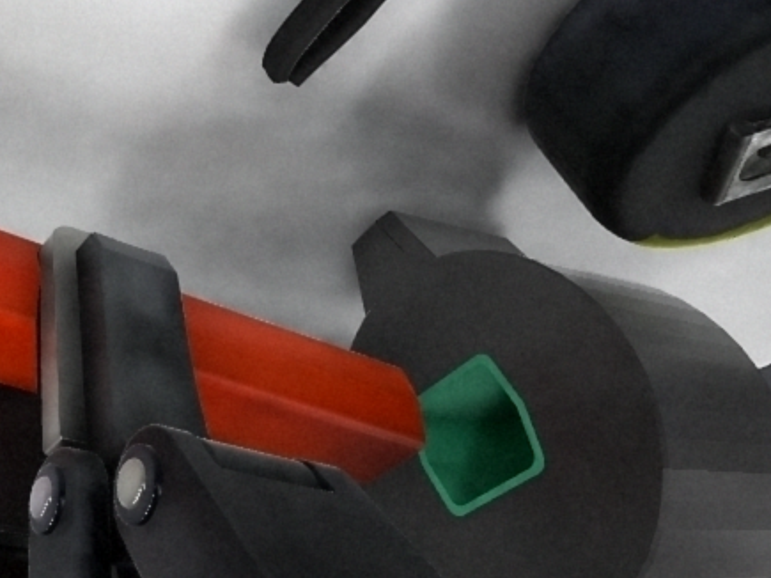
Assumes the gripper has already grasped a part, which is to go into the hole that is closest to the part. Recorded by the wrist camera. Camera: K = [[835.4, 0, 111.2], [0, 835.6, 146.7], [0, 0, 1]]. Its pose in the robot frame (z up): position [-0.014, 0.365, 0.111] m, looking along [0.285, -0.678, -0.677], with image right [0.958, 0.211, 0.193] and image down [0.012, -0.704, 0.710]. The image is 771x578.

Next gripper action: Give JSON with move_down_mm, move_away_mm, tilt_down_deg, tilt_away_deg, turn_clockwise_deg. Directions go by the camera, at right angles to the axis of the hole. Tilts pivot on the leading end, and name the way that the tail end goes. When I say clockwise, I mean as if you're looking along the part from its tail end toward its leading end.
{"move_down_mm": 0.5, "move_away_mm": -5.6, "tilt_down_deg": 10, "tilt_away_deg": -3, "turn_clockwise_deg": 0}
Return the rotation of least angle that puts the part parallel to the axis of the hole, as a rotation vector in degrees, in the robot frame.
[3, 9, 2]
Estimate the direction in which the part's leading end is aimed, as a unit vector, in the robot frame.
[0.93, -0.31, 0.17]
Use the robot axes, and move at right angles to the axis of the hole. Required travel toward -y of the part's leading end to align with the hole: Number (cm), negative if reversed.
-0.44
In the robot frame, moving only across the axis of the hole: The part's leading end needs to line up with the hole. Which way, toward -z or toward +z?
+z
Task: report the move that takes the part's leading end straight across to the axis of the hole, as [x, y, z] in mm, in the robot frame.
[1.3, 4.4, 3.2]
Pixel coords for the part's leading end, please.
(383, 425)
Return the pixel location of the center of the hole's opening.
(469, 434)
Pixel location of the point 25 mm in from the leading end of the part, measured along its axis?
(281, 393)
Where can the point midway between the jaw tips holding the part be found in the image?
(70, 291)
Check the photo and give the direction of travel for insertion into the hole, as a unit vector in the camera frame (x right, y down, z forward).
[0.86, 0.21, 0.46]
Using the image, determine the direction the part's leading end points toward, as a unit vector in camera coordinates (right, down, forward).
[0.86, 0.35, 0.36]
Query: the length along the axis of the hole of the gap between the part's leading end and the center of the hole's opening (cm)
1.80
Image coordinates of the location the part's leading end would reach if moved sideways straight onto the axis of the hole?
(406, 429)
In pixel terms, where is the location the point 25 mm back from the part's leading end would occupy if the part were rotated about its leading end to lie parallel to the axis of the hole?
(284, 418)
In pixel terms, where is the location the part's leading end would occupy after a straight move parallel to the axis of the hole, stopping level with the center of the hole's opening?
(446, 430)
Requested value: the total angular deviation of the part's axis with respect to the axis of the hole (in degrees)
10
